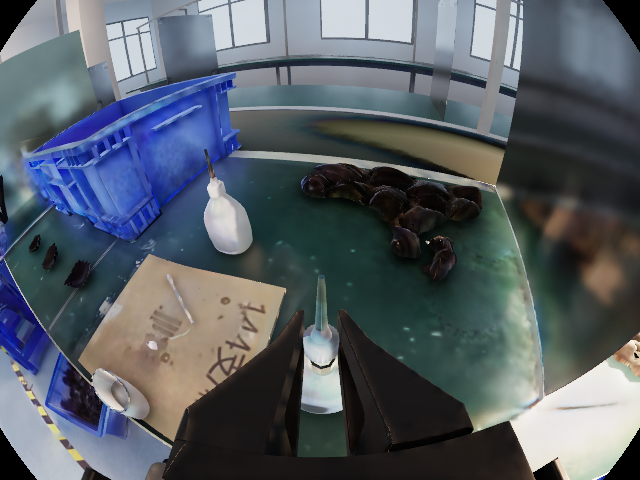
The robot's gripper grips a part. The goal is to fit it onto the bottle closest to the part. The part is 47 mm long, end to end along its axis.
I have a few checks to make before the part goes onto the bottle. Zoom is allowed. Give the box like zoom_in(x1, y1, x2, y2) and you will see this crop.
zoom_in(250, 280, 360, 390)
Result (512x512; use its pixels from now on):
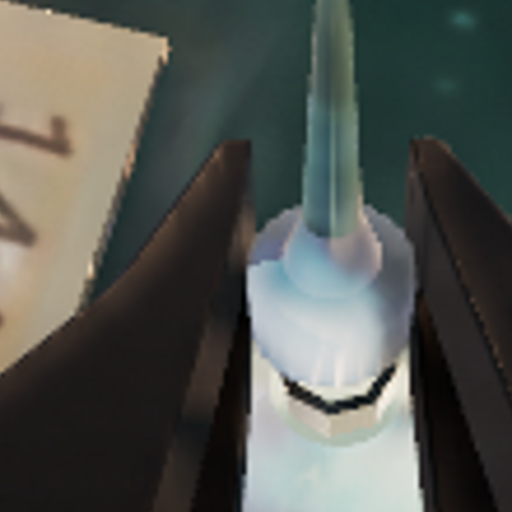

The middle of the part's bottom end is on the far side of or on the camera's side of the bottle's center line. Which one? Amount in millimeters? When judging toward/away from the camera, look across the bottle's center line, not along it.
Far side, 3 mm

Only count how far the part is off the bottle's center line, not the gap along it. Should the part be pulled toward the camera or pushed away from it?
pulled

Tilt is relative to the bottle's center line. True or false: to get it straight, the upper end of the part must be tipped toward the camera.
True

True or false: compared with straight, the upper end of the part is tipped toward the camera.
False

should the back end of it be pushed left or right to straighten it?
left

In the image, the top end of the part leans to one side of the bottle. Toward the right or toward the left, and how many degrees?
Toward the right, 2°

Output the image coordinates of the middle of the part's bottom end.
(331, 318)

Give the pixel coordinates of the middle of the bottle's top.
(336, 358)

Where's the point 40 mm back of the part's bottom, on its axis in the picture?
(331, 49)

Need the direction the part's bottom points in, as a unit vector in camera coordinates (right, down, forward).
[0.00, 0.81, 0.59]

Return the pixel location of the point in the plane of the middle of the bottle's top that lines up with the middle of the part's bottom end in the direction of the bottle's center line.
(331, 329)
